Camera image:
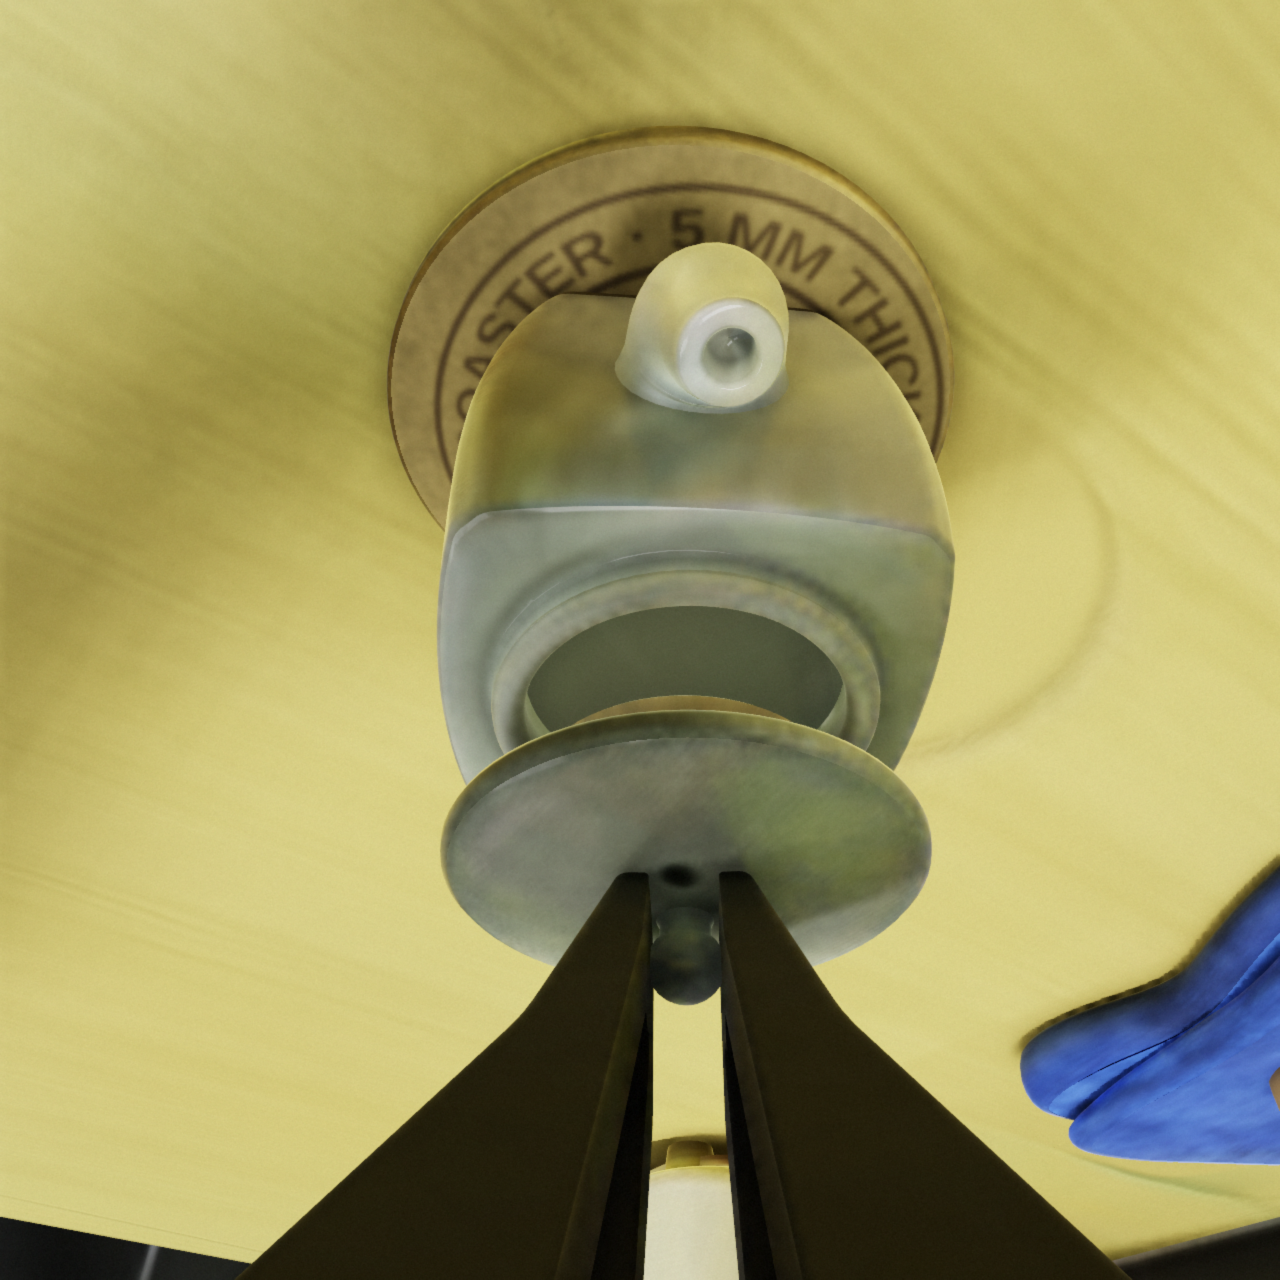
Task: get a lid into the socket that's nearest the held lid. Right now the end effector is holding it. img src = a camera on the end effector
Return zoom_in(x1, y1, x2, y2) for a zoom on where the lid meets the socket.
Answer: zoom_in(400, 510, 1060, 1170)
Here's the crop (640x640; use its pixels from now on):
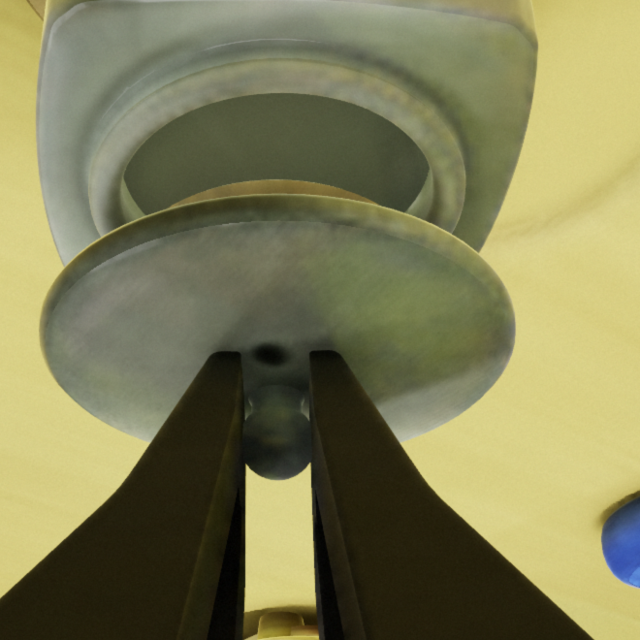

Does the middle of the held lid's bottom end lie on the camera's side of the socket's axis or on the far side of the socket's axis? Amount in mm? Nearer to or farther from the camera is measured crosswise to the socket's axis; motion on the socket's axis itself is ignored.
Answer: far side, 3.2 mm

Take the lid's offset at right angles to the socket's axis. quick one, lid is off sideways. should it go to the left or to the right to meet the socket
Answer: to the right

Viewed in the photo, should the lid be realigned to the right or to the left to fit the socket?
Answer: Right

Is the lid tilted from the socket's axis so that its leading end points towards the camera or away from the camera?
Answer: towards
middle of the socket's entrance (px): (277, 212)
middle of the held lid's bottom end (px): (274, 270)
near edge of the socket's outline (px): (274, 95)
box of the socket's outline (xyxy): [117, 98, 438, 304]
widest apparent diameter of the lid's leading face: 293 px
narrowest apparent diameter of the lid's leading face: 170 px
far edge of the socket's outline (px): (279, 305)
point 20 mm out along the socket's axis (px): (281, 347)
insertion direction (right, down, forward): [0.01, -0.71, 0.70]
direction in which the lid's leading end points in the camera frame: [0.01, -0.73, 0.68]
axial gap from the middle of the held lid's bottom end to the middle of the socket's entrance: 6.7 mm
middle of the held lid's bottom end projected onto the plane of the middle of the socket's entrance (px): (272, 228)
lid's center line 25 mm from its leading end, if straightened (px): (278, 456)
